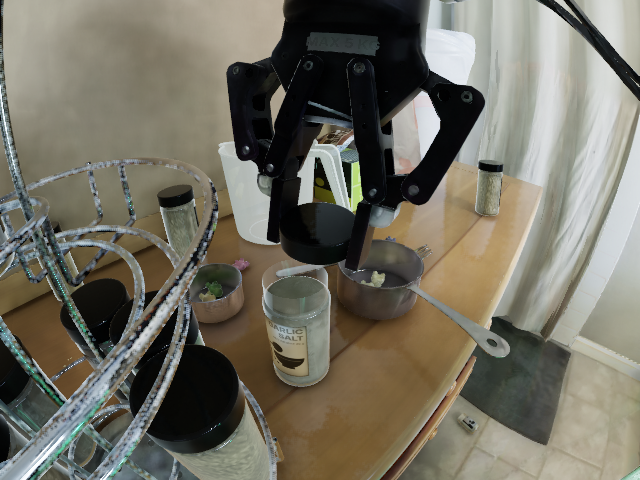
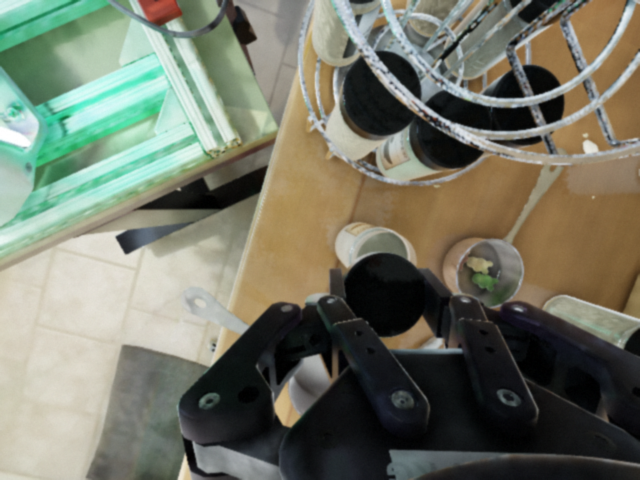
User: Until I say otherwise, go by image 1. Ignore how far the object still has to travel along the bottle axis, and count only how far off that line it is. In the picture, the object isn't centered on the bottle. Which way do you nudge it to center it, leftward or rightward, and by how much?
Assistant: Leftward, 15.2 mm
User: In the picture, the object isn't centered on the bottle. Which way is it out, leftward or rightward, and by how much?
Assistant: Rightward, 15.2 mm
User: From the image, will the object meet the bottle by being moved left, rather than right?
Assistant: Yes
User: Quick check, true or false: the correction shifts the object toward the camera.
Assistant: True
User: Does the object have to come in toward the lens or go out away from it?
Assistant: in
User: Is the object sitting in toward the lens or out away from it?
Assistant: out
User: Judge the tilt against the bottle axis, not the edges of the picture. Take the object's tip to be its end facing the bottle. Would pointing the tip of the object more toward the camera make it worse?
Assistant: No
